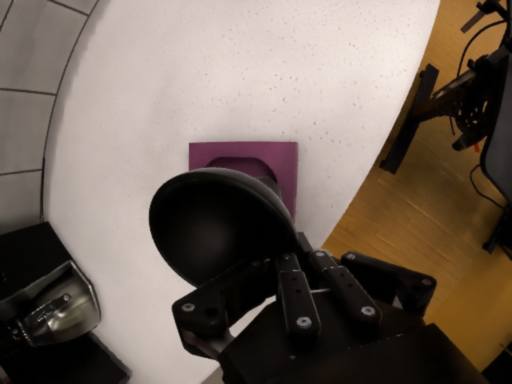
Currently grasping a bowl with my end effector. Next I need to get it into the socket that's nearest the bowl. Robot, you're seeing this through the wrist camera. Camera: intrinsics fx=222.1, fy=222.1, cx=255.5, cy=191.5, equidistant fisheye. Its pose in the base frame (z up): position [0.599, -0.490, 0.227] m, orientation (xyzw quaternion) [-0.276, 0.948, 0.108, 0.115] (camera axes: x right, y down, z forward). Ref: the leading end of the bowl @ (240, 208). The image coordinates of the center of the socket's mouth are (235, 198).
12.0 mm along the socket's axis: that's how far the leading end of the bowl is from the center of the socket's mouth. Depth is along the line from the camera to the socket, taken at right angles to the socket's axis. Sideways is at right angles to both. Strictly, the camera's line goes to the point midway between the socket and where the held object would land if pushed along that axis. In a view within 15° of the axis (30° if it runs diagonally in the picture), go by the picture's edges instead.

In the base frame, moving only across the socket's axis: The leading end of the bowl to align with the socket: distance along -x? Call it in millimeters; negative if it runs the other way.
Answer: -12.1

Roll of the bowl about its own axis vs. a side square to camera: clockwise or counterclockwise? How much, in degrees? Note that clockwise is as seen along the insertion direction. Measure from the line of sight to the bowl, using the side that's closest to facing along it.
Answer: Counterclockwise, 27 degrees
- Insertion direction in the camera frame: [0.28, -0.14, 0.95]

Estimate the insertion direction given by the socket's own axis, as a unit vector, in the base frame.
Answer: [0.00, 0.00, -1.00]

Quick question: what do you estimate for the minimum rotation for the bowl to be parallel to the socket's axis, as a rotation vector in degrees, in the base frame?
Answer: [14, 10, 0]

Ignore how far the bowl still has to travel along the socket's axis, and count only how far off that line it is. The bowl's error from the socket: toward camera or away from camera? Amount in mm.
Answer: Toward camera, 4.7 mm.

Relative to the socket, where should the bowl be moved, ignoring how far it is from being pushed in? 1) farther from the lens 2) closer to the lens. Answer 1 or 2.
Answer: 1

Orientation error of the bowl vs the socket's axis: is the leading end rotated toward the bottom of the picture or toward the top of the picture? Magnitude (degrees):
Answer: Up, 16 degrees

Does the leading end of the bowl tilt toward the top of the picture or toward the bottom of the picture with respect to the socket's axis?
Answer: Up
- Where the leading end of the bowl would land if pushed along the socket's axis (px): (245, 206)

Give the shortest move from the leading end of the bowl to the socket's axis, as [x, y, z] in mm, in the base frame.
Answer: [12.1, -1.4, 0.0]

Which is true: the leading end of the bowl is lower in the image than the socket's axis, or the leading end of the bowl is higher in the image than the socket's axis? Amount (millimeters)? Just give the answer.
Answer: Lower, 11.2 mm

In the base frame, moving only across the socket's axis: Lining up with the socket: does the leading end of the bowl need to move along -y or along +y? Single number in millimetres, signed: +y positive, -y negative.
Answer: -1.4
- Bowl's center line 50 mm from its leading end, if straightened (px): (218, 222)
